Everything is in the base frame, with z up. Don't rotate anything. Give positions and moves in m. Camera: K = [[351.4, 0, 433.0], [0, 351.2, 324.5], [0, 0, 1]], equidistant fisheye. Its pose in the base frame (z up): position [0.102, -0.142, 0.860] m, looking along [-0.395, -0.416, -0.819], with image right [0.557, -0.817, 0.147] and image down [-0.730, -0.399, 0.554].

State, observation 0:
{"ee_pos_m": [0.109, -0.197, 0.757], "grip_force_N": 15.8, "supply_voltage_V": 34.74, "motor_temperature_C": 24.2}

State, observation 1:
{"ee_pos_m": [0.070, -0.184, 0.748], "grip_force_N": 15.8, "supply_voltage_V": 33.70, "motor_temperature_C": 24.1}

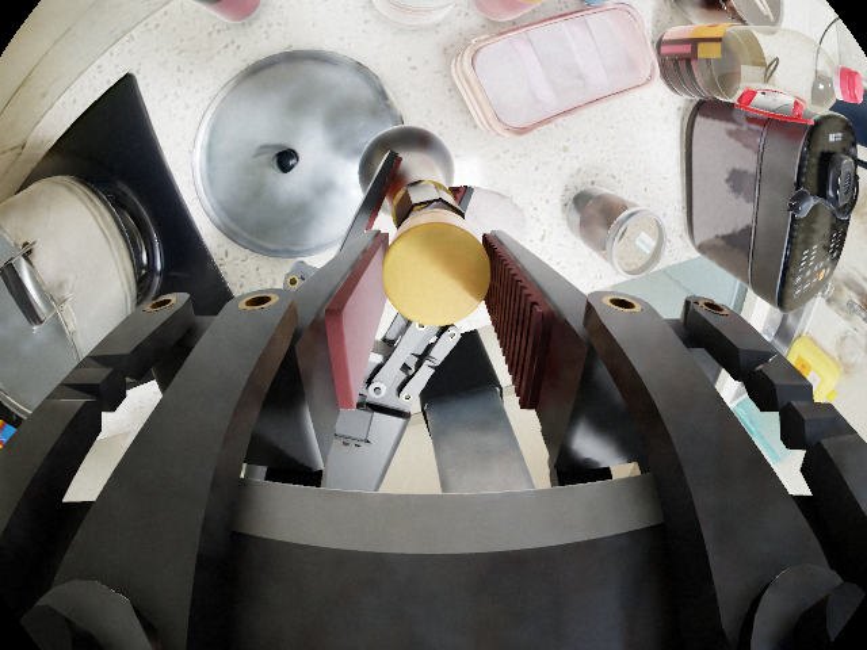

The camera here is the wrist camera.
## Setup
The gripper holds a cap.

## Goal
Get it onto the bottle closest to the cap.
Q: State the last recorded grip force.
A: 15.8 N

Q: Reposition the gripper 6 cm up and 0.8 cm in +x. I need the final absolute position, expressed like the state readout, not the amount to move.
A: [0.078, -0.184, 0.808]

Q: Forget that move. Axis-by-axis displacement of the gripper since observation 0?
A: [-0.039, 0.013, -0.009]
